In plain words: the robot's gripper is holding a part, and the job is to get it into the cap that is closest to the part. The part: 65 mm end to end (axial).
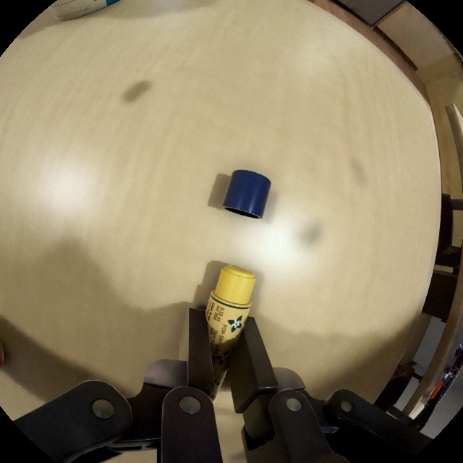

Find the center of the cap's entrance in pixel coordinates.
[241, 212]
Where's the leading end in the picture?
[240, 269]
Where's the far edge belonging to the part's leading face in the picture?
[240, 267]
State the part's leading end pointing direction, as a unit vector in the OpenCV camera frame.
[0.28, -0.96, 0.03]
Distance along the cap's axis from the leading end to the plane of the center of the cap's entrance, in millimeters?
20.4 mm
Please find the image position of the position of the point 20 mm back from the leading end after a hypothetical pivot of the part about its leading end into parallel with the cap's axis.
[225, 316]
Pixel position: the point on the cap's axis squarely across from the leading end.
[226, 265]
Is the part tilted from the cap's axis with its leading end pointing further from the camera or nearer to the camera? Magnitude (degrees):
1° further
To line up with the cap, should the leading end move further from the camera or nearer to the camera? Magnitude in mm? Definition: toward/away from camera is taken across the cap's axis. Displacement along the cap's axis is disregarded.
Unclear from this view: probably between 4.0 mm nearer and 9.0 mm further. A closer look or another angle would help.
